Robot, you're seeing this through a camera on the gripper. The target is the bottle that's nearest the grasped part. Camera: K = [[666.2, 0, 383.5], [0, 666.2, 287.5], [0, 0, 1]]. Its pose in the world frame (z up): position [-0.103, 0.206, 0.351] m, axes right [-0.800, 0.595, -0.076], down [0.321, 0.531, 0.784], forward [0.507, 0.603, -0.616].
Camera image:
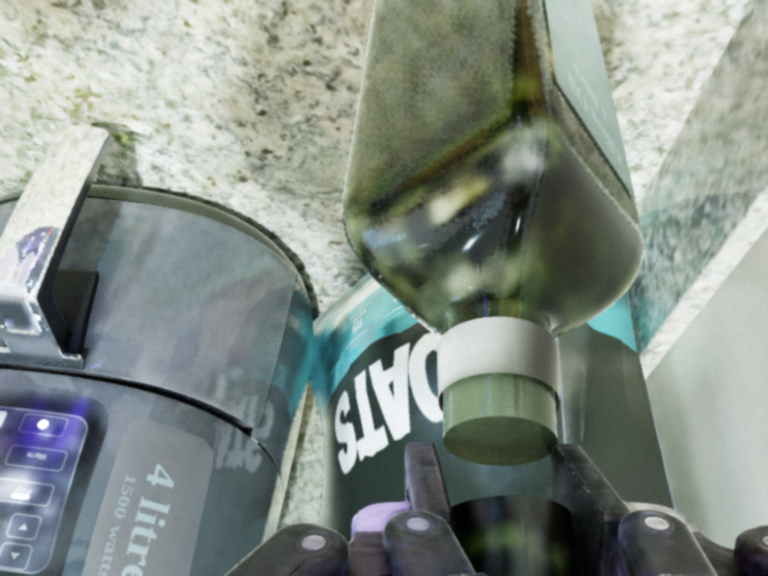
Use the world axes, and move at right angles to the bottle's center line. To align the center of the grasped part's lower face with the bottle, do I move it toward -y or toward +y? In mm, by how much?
0 mm
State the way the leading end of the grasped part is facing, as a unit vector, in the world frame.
[0.09, -0.01, -1.00]
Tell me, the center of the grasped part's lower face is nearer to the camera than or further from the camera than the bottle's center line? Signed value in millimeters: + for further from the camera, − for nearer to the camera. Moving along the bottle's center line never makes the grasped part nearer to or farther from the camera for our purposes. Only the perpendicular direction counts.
0
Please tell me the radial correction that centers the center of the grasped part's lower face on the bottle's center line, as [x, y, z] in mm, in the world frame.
[0.1, 0.3, 0.0]
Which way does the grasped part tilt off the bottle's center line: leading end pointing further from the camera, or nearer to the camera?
Further
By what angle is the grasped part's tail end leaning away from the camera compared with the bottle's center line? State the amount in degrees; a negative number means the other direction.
-2
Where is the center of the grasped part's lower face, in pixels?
(502, 523)
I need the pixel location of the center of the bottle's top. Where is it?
(499, 442)
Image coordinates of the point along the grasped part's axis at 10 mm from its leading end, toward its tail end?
(507, 569)
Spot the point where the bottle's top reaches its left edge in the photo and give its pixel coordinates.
(442, 442)
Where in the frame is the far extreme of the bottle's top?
(500, 466)
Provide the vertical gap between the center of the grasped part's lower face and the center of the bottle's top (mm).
20
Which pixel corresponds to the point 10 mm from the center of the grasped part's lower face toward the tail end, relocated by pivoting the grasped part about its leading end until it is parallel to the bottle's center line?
(503, 570)
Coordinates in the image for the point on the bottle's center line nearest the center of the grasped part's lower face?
(502, 524)
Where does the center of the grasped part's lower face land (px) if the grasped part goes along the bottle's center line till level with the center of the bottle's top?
(499, 442)
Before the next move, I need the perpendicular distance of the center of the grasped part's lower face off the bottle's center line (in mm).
0
